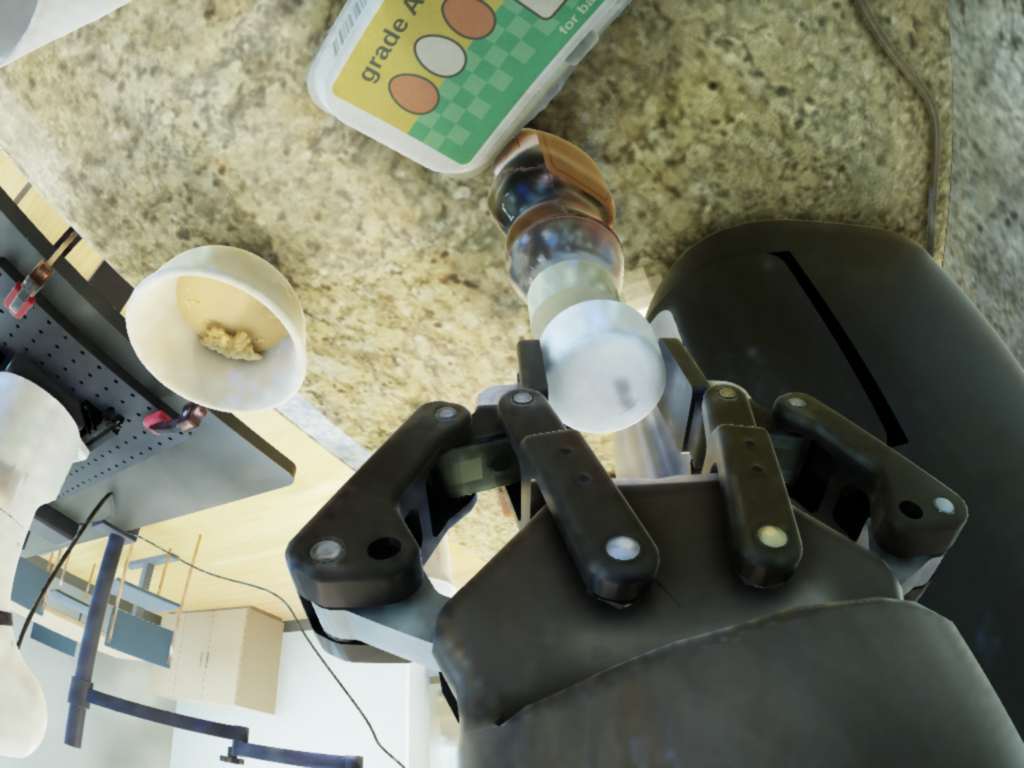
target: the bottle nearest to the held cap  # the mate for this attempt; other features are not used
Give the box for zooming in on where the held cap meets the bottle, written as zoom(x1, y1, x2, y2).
zoom(440, 250, 650, 460)
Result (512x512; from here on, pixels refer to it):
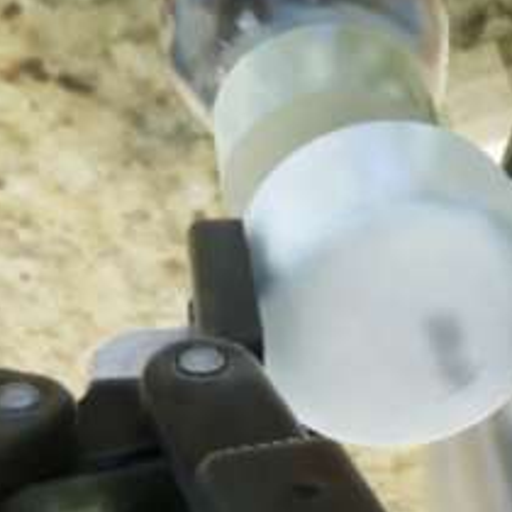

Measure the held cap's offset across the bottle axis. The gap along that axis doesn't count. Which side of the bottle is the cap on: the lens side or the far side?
the lens side

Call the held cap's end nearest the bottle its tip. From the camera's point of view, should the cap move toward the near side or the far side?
Toward the far side.

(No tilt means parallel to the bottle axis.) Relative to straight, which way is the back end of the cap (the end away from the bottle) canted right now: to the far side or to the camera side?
Camera side

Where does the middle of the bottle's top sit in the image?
(336, 181)

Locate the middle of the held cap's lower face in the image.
(383, 254)

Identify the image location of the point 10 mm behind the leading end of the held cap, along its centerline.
(393, 292)

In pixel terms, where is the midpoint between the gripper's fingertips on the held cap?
(384, 276)

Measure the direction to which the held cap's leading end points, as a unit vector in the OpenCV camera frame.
[0.01, -0.55, 0.83]

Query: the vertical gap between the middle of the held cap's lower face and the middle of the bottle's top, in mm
19.9

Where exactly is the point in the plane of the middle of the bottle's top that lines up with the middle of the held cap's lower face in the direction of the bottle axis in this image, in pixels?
(361, 160)
